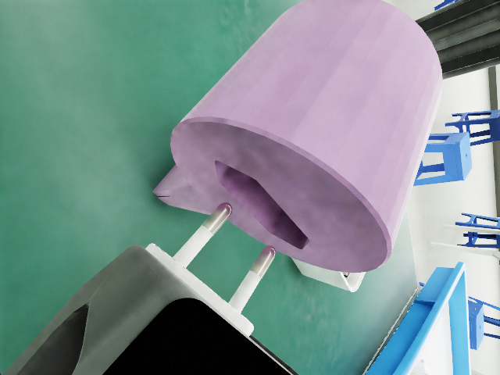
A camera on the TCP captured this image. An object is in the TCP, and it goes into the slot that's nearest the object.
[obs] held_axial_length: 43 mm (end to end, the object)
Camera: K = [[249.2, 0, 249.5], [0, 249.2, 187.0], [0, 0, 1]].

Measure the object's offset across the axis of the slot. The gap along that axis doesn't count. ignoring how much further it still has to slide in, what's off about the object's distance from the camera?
it's too far

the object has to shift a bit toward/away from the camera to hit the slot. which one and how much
toward, 8.5 mm

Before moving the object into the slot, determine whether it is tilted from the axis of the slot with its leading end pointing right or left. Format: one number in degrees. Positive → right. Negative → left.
5

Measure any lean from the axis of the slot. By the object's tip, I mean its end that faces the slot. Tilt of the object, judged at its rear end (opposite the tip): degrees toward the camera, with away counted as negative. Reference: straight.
2°
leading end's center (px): [251, 226]
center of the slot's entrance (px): [263, 210]
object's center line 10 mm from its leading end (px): [229, 256]
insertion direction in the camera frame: [0.51, -0.76, 0.40]
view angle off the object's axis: 72°
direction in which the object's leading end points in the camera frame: [0.57, -0.71, 0.42]
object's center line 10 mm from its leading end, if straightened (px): [232, 258]
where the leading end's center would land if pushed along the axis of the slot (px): [256, 219]
